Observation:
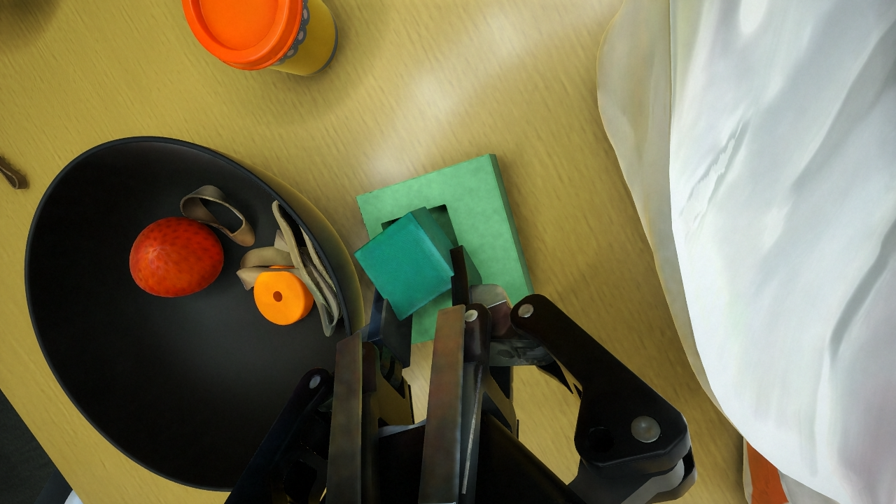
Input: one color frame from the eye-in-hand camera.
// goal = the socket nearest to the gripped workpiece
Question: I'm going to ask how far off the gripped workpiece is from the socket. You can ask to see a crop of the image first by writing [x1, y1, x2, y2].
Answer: [330, 150, 500, 320]
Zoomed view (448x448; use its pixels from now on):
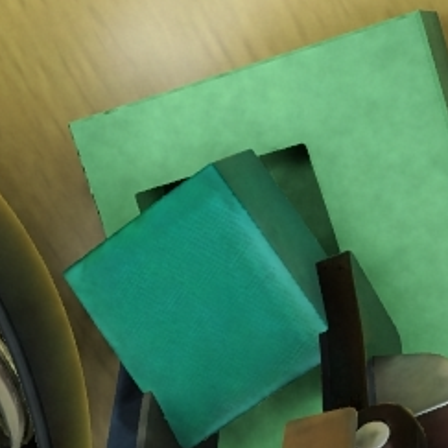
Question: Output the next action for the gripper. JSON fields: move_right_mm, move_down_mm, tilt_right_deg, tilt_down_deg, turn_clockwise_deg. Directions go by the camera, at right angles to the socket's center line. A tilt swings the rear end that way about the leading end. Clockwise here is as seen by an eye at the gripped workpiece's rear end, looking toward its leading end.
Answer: {"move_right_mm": -0.2, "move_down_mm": -0.5, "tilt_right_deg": 0, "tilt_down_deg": 0, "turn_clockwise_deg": 18}
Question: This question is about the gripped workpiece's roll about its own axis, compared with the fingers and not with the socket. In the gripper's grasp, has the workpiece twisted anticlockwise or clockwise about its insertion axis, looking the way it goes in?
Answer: Anticlockwise
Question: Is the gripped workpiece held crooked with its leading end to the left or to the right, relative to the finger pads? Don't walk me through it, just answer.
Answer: Right
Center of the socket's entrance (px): (248, 267)
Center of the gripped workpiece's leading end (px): (240, 278)
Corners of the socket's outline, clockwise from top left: (131, 193), (306, 141), (367, 341), (194, 384)
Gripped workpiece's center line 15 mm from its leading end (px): (214, 299)
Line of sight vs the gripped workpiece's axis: 20°
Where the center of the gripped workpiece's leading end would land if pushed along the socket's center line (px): (249, 270)
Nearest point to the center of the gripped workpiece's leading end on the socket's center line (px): (238, 275)
